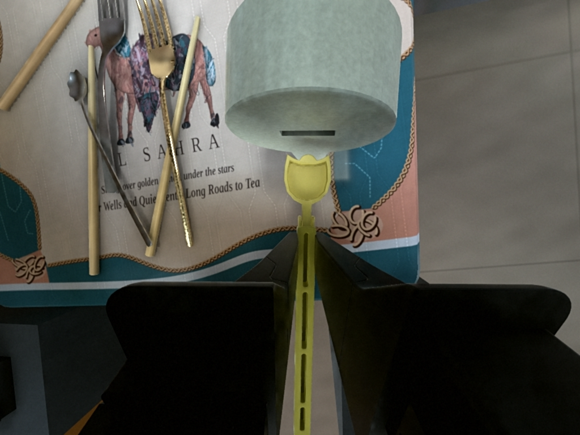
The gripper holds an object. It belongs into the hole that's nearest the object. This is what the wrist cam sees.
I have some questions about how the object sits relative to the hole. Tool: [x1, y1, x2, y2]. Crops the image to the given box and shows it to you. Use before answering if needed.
[210, 70, 430, 290]
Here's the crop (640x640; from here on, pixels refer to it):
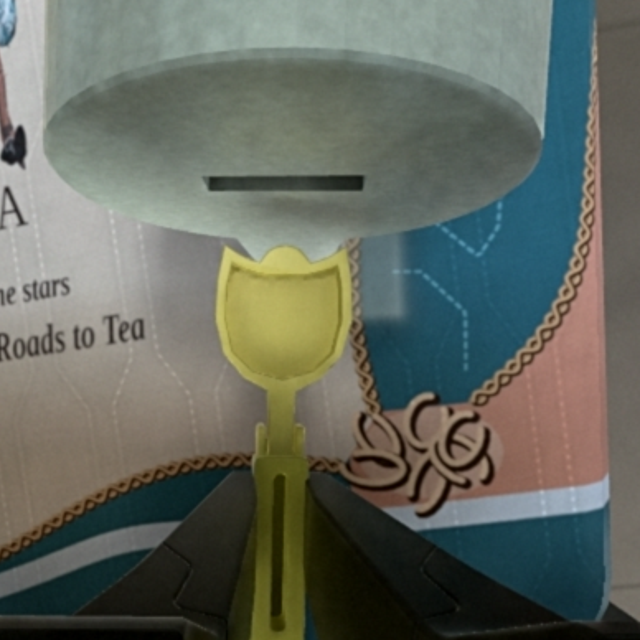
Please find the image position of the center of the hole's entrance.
(283, 183)
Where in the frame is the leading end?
(284, 247)
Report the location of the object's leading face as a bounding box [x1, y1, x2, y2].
[222, 243, 348, 250]
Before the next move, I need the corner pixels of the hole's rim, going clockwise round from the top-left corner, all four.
(201, 176), (367, 175), (363, 190), (208, 191)
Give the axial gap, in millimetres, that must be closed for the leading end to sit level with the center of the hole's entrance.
8.8 mm
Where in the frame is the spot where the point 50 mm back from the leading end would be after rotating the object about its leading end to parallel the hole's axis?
(271, 541)
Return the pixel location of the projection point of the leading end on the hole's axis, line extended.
(281, 239)
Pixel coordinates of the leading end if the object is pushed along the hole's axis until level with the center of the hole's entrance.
(286, 193)
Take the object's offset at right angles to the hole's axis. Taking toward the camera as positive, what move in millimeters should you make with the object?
4.7 mm
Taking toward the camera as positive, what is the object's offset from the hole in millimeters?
-4.7 mm
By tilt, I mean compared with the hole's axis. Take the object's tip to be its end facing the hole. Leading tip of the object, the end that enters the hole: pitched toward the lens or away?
Toward the lens
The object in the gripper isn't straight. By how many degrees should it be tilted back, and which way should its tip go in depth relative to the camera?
4°, tip away from the camera
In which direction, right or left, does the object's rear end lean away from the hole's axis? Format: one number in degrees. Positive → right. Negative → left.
1
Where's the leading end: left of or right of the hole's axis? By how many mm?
Right, 0.5 mm
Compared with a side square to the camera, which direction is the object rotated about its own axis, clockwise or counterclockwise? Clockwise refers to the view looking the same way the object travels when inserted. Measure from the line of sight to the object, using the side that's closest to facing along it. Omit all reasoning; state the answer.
Clockwise
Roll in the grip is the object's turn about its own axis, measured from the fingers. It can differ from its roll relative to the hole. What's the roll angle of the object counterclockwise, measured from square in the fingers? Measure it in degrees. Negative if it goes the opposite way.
-1
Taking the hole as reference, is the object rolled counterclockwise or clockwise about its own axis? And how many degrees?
Clockwise, 8 degrees
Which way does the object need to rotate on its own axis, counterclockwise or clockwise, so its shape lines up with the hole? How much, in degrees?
Counterclockwise, 8 degrees
